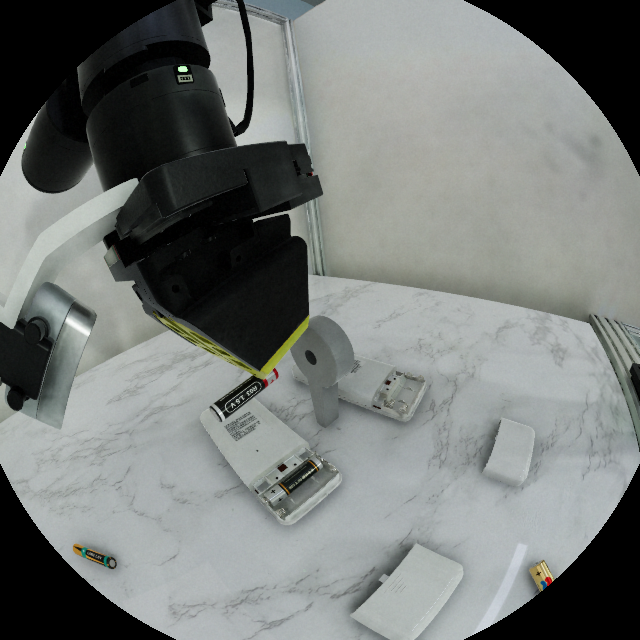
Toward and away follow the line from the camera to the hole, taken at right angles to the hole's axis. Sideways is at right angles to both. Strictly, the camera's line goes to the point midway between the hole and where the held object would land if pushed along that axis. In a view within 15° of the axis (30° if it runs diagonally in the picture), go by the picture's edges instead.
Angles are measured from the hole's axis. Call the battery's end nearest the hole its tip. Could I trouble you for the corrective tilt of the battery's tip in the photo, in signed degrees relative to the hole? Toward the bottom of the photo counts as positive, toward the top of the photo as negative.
+6°

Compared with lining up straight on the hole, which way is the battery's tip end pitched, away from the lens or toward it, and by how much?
Away from the lens, 8°

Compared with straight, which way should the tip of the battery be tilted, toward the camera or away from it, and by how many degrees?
Toward the camera, 8°

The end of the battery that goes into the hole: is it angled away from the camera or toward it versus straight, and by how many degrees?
Away from the camera, 8°

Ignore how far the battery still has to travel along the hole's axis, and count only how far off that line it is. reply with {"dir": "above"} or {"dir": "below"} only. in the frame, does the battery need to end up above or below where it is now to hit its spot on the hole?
{"dir": "below"}

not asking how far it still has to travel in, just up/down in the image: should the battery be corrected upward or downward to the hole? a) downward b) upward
a

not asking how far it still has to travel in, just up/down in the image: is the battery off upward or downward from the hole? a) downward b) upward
b

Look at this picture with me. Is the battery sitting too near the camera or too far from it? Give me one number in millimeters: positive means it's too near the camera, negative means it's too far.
+4 mm

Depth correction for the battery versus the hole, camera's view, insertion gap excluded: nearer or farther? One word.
farther

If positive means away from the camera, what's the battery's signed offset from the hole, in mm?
-4 mm
